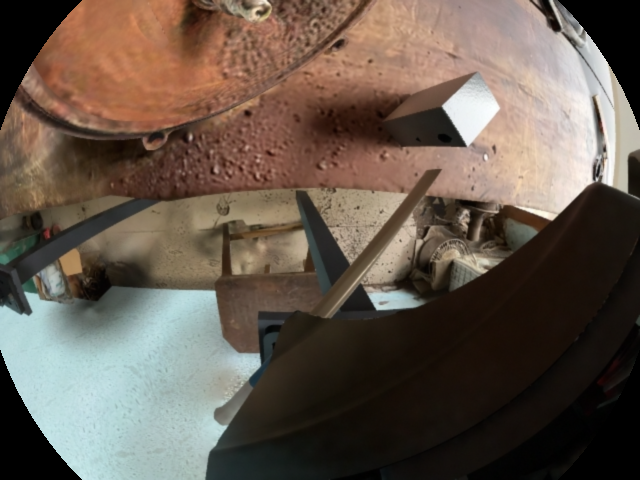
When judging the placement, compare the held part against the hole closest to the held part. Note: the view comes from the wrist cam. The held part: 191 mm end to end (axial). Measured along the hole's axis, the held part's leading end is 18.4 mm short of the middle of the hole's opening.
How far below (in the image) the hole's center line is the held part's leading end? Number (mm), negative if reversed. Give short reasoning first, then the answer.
Leading end at [434, 169], hole at [444, 138]
Gap along the axis ≈ 18.4 mm
Pushed straight in, it lands at [452, 149]
Its miss has a component of 13.6 px toward the bottom of the picture
Scale that way ≈ 1.78 px/mm
Offset = 13.6 / 1.78 = 7.6 mm
Answer: 7.6

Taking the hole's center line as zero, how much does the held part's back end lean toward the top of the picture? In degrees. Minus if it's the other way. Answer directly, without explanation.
-6

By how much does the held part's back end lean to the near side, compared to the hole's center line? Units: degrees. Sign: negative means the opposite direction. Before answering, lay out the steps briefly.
If it were straight, the held part would be seen about 67° from end-on
It's seen about 56° from end-on
Its back end leans 67 - 56 = 11° to the near side, so its leading end points to the far side
Answer: 11
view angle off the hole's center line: 59°
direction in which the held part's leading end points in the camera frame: [0.64, -0.77, 0.06]
